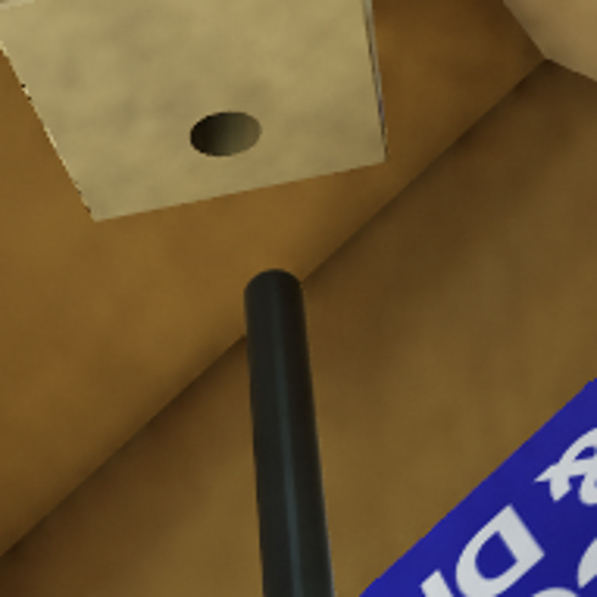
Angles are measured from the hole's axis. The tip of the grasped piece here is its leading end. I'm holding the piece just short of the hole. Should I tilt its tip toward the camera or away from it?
Toward the camera.
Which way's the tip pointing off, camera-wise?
Away from the camera.
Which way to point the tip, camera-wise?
Toward the camera.
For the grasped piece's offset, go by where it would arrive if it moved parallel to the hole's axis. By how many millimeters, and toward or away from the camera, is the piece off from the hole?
4.3 mm toward the camera.
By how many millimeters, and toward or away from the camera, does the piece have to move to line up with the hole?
4.3 mm away from the camera.
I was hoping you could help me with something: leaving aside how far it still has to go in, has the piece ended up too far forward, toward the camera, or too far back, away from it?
forward
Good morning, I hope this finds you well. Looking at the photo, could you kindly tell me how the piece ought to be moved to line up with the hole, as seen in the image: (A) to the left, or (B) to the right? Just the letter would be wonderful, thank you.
A
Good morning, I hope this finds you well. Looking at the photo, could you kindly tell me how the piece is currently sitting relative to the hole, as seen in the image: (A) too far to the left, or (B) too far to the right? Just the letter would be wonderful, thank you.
B
